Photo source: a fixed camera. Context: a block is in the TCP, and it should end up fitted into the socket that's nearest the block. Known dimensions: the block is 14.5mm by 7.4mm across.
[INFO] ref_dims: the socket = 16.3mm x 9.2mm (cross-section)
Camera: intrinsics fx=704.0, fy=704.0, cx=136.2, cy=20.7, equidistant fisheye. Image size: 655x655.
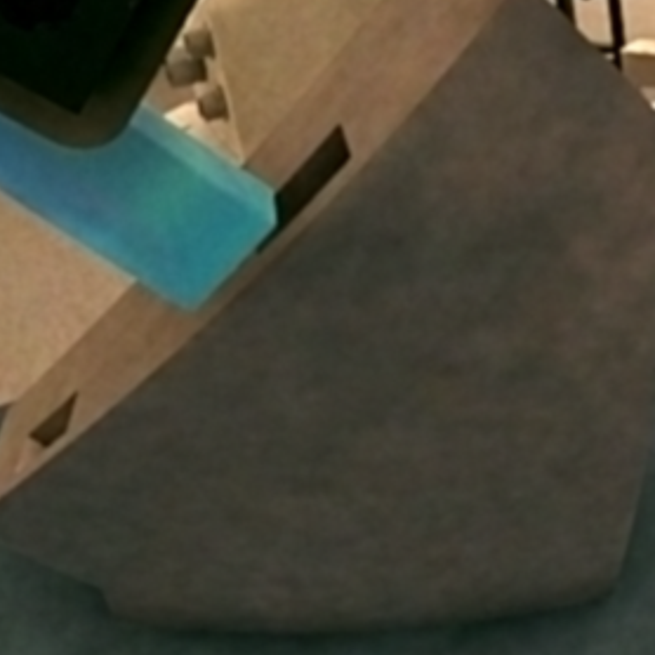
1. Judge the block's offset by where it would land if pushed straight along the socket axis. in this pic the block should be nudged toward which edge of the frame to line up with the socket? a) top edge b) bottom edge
a

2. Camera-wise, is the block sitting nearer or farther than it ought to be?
nearer

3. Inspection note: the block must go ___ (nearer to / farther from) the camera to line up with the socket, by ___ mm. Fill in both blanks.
Farther from, 5 mm
